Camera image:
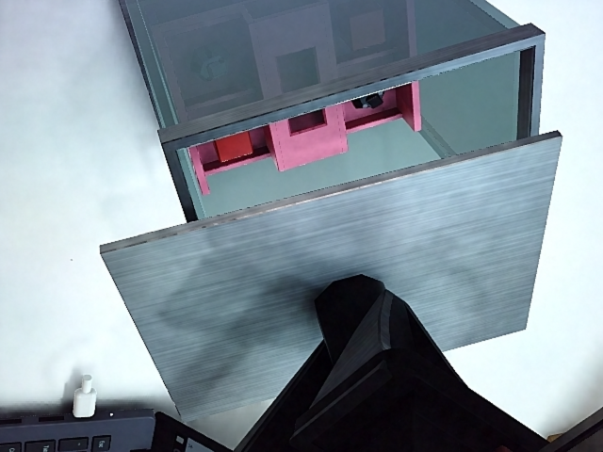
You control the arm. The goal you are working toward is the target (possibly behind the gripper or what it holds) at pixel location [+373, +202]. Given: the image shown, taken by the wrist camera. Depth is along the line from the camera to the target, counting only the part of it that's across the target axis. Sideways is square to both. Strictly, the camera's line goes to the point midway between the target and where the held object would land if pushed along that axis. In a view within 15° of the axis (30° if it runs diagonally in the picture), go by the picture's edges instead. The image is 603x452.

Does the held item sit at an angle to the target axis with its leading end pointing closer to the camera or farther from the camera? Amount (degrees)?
Closer, 6°

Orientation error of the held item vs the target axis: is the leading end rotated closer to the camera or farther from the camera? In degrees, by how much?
Closer, 6°

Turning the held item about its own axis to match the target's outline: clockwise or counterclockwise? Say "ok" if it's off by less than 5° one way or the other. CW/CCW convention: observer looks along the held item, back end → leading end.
ok

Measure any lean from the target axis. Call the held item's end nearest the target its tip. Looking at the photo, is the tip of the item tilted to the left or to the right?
To the right.

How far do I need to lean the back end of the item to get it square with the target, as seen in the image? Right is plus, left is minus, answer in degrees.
7°

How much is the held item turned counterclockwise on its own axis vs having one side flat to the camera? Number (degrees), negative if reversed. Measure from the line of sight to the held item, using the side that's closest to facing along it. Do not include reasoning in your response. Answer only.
-8

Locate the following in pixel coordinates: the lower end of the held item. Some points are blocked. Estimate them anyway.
(338, 268)

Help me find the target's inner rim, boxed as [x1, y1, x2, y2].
[178, 48, 534, 335]

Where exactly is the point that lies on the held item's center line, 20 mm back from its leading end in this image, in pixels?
(357, 322)

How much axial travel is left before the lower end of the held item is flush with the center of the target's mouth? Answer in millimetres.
22 mm

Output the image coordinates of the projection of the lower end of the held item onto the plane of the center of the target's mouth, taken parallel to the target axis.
(315, 225)
